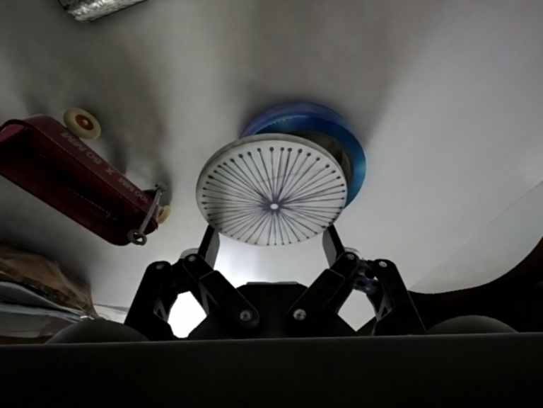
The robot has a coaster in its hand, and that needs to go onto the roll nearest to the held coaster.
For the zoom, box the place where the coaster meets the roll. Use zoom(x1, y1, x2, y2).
zoom(100, 40, 430, 370)
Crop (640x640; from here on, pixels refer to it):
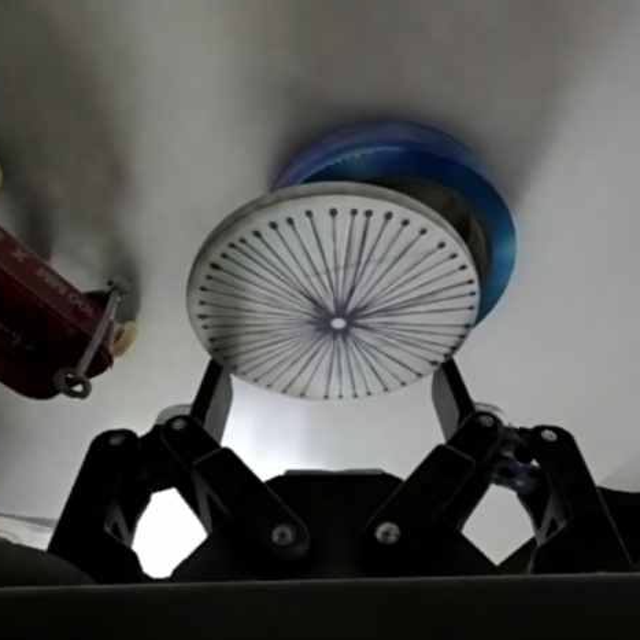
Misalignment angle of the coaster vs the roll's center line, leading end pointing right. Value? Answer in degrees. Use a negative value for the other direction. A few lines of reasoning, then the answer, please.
Leading end at [333, 305]
10 mm back along its center line: [333, 325]
If it were straight, that would be at [333, 323]
The difference has a component of 0.2 px left
At about 2.84 px/mm, that's 0.2 / 2.84 = 0.1 mm
Its rear end leans asin(0.1 / 10) = 1° that way, so its leading end points right
Answer: +1
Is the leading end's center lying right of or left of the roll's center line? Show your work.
Leading end at [333, 305], roll at [384, 275]
Gap along the axis ≈ 10.3 mm
Pushed straight on, it lands at [332, 287]
Its miss has a component of 52.5 px left
Scale that way ≈ 2.65 px/mm
Offset = 52.5 / 2.65 = 19.8 mm
Answer: left
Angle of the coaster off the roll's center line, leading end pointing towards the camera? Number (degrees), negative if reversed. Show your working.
If it were straight, the coaster would be seen about 41° from end-on
It's seen about 44° from end-on
Its rear end leans 44 - 41 = 3° farther from the camera, so its leading end points closer to the camera
Answer: +3
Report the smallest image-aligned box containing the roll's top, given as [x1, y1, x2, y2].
[254, 149, 517, 362]
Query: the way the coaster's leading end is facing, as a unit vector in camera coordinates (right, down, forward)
[-0.02, -0.72, 0.69]
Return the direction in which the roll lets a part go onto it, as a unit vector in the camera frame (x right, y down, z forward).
[-0.02, -0.67, 0.74]
